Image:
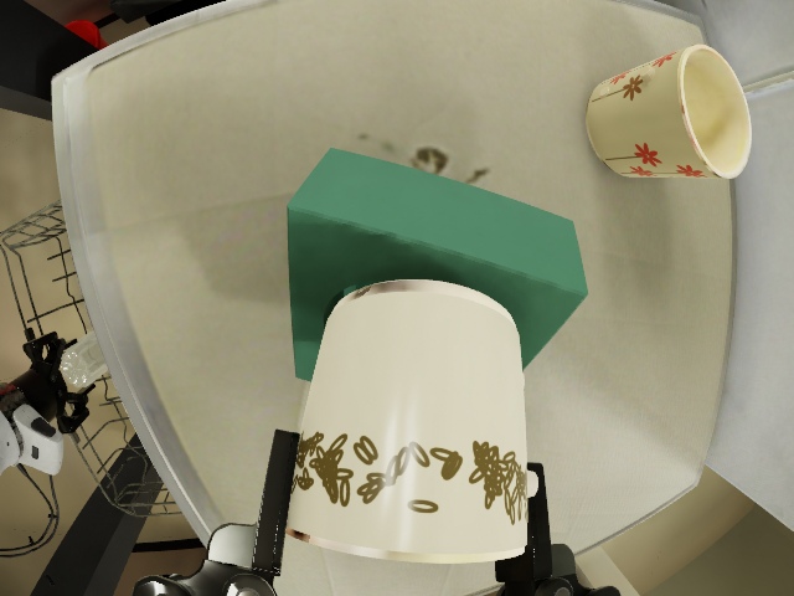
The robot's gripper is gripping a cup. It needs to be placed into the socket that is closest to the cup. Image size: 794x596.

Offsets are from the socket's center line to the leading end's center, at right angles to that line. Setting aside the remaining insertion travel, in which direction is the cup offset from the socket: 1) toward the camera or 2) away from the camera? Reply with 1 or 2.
1
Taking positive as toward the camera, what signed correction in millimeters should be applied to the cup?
-20.4 mm
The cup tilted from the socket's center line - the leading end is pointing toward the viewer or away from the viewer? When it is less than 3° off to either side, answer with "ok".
Toward
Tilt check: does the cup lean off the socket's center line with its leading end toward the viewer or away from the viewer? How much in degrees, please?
10° toward
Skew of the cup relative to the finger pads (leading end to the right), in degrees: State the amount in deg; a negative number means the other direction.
+1
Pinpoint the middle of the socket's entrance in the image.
(407, 342)
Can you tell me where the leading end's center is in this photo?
(423, 325)
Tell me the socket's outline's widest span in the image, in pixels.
175
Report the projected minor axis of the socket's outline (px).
101
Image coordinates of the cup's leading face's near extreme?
(438, 277)
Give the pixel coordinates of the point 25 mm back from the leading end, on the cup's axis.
(417, 400)
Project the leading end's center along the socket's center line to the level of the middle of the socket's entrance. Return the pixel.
(426, 311)
